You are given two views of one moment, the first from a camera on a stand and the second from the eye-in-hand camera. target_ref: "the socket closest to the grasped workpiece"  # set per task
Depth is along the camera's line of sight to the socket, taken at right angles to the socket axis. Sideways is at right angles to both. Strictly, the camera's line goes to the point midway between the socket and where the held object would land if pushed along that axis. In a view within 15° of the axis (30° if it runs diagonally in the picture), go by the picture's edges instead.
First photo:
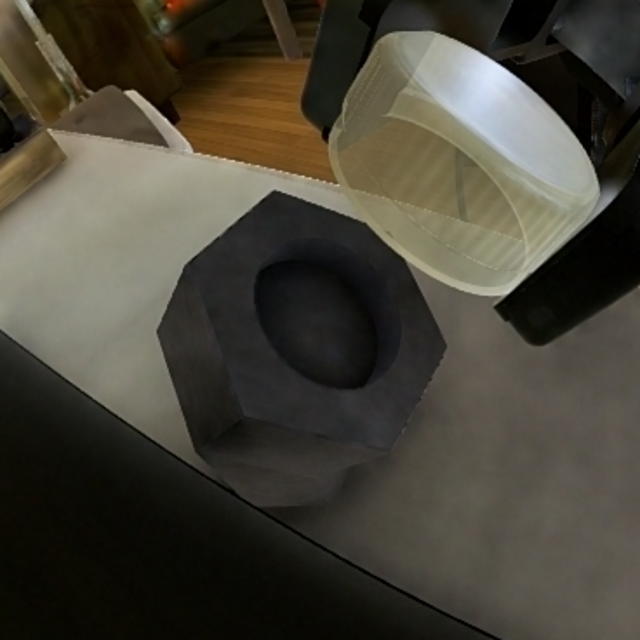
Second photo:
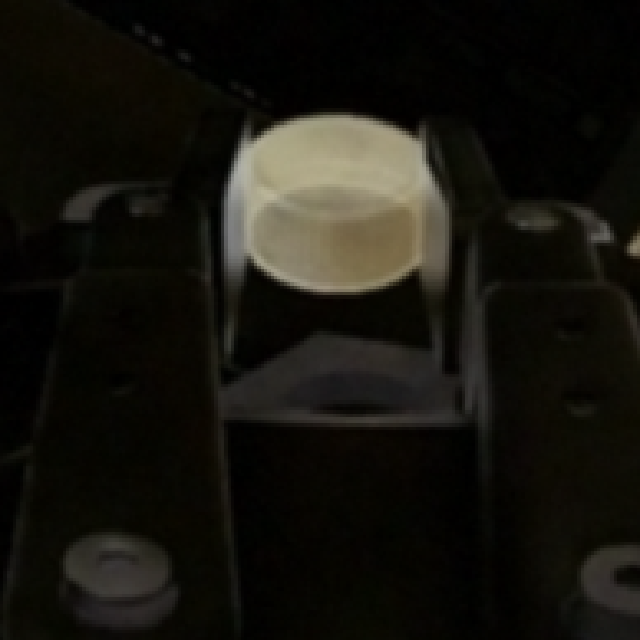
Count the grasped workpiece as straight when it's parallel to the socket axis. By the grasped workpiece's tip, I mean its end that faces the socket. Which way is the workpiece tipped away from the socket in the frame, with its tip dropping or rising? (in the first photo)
dropping

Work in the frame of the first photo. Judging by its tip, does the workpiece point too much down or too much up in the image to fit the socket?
down

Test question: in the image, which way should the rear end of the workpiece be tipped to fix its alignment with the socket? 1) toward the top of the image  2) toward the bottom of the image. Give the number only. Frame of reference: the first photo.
2

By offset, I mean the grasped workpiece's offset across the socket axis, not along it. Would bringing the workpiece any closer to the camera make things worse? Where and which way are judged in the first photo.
Yes

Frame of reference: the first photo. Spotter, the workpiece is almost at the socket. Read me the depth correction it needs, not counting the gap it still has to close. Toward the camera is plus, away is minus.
-6.8 mm
